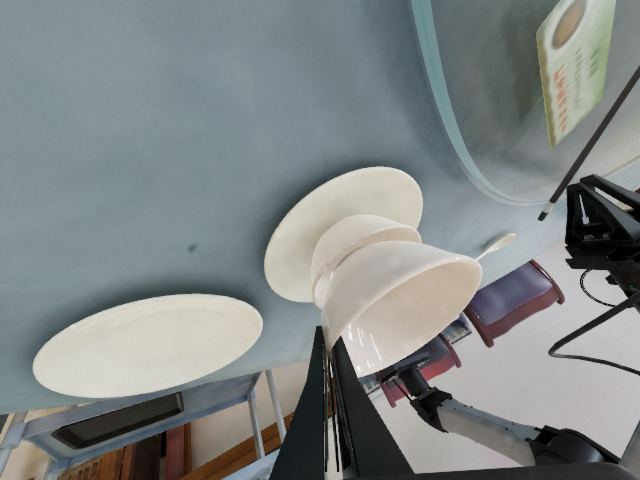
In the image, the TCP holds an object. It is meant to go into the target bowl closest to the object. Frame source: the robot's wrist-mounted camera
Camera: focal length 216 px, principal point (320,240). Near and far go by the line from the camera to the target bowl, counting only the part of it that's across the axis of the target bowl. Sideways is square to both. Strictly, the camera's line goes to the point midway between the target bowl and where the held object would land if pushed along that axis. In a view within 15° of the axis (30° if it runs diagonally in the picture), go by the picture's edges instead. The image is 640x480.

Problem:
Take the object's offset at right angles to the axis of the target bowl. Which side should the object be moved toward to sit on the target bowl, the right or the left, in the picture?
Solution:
right
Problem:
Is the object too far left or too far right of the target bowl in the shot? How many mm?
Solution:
Left, 2.6 mm
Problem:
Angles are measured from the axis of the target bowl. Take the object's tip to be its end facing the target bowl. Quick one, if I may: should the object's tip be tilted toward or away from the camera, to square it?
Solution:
Toward
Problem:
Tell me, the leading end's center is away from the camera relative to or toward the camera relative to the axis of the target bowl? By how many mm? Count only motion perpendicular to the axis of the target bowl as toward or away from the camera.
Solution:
Toward, 27.1 mm
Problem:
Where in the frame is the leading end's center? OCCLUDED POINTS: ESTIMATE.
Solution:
(360,268)
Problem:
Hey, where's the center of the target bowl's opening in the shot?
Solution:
(368,274)
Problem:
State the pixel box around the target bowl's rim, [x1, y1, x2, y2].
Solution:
[315, 228, 418, 310]
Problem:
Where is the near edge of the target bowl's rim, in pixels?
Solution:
(349,247)
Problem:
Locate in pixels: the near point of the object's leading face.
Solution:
(348,252)
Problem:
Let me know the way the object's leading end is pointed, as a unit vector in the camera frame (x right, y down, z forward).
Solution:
[-0.38, -0.57, 0.73]
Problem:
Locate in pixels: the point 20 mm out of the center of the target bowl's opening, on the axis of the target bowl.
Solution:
(381,292)
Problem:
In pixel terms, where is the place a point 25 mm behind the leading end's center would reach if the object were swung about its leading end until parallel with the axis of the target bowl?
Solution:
(378,293)
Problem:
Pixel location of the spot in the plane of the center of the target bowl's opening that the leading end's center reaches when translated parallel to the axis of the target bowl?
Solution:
(357,264)
